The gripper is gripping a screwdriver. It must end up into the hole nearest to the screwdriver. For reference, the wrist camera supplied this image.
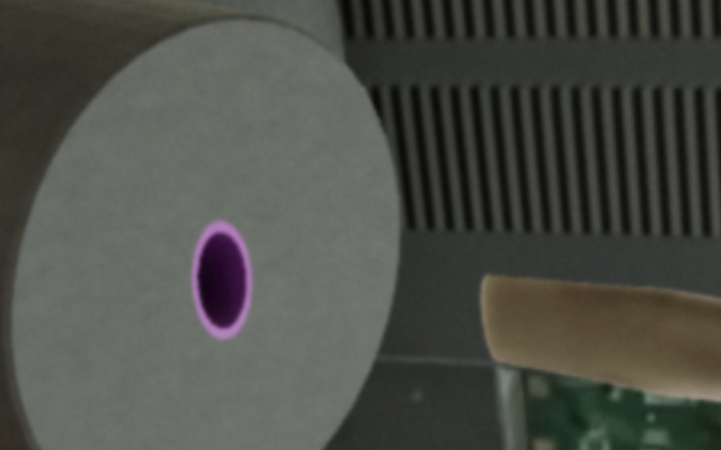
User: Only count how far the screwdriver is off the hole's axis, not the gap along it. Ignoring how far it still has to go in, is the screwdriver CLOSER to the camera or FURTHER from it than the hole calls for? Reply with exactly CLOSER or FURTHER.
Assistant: CLOSER
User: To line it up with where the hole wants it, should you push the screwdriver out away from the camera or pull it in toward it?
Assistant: Push out
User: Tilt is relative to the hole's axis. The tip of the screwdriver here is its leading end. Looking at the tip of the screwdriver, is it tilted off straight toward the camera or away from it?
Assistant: Toward
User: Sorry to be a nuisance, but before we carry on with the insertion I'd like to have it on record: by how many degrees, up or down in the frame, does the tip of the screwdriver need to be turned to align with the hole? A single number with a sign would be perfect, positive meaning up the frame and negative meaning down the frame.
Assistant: +7°
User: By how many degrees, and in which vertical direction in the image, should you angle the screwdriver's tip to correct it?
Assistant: 7° up
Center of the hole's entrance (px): (222, 280)
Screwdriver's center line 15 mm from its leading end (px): (646, 338)
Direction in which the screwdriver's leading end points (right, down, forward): [-0.84, -0.11, 0.53]
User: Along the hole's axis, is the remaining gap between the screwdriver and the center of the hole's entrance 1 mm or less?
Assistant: No
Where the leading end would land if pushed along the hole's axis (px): (210, 240)
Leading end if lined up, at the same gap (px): (498, 361)
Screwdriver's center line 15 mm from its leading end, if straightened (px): (634, 358)
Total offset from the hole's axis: 4.3 mm
